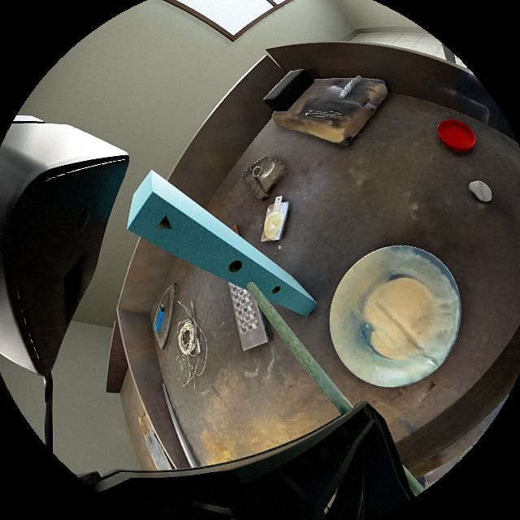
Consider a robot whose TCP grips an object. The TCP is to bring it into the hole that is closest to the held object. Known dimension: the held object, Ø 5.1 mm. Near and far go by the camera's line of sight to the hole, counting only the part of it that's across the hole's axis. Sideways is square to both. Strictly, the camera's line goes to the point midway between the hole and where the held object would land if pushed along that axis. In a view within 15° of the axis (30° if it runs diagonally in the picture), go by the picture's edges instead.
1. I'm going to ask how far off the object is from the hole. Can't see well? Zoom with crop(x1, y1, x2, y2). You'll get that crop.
crop(210, 230, 310, 330)
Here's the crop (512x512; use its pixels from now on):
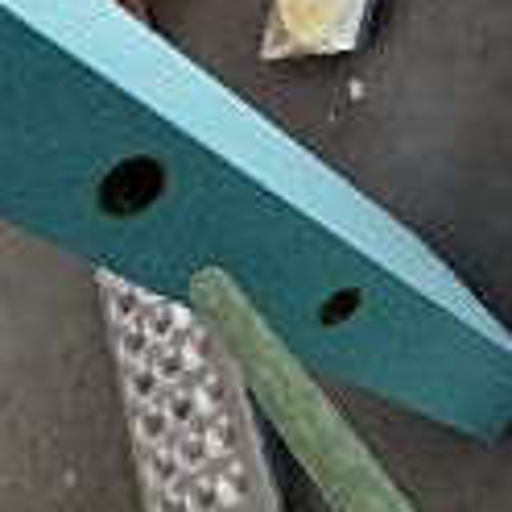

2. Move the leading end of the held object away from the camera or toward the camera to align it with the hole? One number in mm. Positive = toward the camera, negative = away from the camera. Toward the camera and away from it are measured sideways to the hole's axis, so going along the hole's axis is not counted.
-2

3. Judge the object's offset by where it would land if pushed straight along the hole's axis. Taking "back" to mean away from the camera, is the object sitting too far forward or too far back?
too far forward
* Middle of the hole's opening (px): x=132, y=187
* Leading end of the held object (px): x=202, y=276
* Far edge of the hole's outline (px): x=145, y=206
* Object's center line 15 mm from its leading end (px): x=282, y=388
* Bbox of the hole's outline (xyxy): [100, 158, 162, 214]
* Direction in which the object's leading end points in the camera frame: [-0.51, -0.59, 0.63]
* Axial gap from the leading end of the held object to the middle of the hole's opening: 17 mm
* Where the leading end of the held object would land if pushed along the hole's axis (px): x=130, y=172
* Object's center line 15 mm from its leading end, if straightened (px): x=279, y=385
